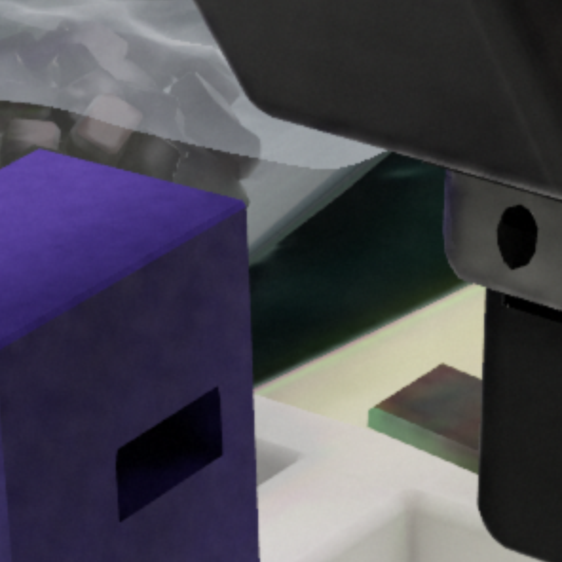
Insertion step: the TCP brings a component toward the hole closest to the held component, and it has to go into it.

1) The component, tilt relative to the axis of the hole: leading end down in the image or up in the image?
up
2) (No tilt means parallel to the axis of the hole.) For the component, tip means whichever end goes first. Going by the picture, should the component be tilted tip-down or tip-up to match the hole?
tip-down
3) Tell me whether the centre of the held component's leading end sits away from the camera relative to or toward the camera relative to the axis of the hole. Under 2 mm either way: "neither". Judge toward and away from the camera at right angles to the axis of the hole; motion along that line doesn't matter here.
toward
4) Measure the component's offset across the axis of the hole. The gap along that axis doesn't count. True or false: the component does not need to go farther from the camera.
False
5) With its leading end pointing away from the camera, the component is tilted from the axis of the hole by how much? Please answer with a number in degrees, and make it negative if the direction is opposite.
-1
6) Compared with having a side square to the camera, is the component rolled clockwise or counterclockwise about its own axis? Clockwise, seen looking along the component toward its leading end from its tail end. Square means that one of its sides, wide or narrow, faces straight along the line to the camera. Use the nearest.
counterclockwise
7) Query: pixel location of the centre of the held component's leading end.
[404, 393]
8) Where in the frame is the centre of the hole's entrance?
[170, 453]
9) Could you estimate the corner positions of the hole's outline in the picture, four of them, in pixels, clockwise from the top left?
[114, 451], [219, 384], [222, 454], [119, 523]
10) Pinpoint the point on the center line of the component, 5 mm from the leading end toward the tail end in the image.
[453, 414]
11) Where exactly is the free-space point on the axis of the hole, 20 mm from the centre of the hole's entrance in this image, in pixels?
[356, 512]
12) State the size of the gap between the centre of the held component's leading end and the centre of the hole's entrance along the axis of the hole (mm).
23.9 mm
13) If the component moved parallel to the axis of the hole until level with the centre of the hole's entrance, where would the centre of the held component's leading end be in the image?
[176, 327]
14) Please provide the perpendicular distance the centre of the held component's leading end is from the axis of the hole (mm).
11.8 mm
